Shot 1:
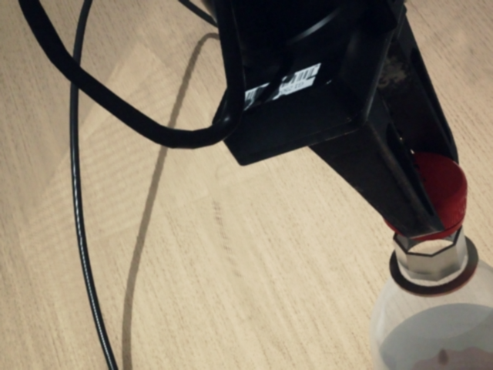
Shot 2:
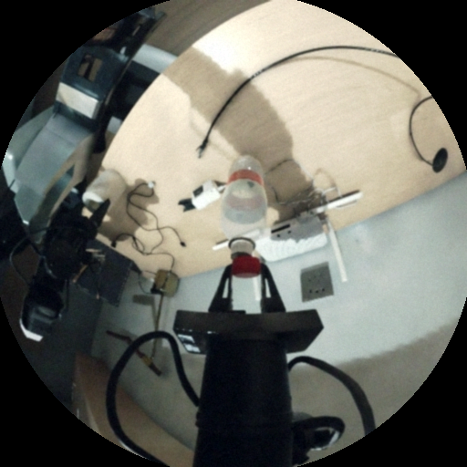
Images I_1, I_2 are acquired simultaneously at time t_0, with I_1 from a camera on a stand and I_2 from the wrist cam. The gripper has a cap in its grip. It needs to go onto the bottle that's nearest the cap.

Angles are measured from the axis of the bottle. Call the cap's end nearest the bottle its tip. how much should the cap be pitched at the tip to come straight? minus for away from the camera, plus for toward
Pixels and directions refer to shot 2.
-11°

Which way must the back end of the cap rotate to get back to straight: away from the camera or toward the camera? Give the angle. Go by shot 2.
Toward the camera, 11°
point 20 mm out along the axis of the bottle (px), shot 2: [240, 273]
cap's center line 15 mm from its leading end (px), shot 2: [246, 274]

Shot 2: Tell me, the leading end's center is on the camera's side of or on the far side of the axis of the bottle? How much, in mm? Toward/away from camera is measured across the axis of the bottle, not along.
camera's side, 2.2 mm

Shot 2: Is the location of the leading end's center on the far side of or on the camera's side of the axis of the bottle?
camera's side
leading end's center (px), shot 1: [422, 210]
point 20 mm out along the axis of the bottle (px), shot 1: [419, 193]
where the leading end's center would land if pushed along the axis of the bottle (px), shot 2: [246, 256]
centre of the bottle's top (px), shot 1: [427, 231]
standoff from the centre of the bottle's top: 5.1 mm

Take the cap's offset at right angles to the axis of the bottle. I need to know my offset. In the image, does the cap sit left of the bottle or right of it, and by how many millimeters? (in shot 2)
Right of it, 5.5 mm
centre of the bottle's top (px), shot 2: [241, 257]
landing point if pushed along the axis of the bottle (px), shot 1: [424, 220]
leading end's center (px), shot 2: [246, 260]

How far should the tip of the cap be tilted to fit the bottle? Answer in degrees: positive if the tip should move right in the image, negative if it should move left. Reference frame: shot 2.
+4°

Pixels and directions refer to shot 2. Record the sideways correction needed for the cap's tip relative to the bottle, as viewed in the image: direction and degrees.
Right, 4°
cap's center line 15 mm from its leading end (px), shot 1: [425, 180]
